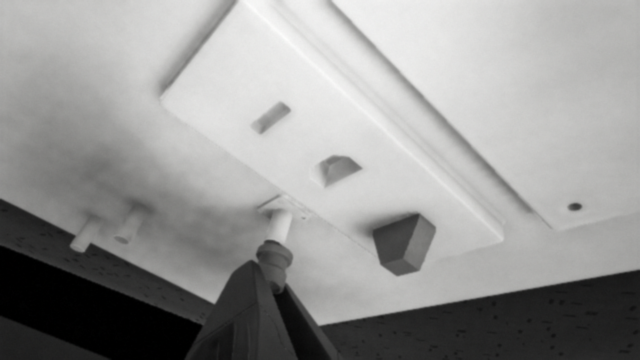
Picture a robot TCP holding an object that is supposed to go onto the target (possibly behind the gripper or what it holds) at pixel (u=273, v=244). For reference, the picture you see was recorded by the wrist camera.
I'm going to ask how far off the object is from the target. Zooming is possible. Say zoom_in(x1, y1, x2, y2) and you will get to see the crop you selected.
zoom_in(230, 210, 330, 310)
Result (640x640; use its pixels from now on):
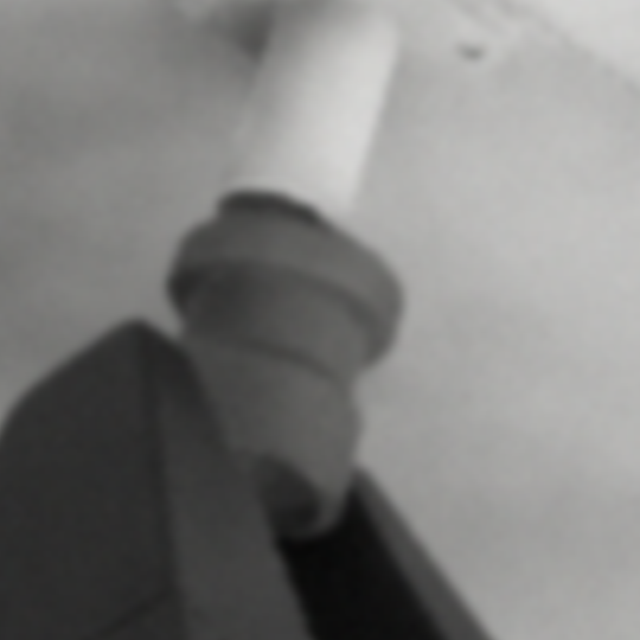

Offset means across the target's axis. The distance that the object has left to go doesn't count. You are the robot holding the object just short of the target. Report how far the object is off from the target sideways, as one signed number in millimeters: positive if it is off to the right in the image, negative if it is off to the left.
+2 mm

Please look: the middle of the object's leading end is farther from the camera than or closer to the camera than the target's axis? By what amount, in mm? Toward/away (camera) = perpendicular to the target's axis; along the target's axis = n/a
2 mm farther

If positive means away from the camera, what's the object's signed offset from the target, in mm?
+2 mm

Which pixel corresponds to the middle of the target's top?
x=276, y=222

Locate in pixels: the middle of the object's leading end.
x=292, y=272

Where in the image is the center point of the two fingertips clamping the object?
x=219, y=431

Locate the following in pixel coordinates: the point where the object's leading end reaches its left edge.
x=180, y=239

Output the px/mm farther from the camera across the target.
7.5

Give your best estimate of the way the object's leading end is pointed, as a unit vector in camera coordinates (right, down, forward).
[0.18, -0.75, 0.63]

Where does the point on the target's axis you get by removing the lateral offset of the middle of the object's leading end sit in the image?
x=267, y=250

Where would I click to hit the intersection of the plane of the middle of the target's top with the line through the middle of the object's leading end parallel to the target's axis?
x=301, y=244

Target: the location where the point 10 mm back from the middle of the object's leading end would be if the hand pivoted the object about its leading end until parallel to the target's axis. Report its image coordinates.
x=247, y=415
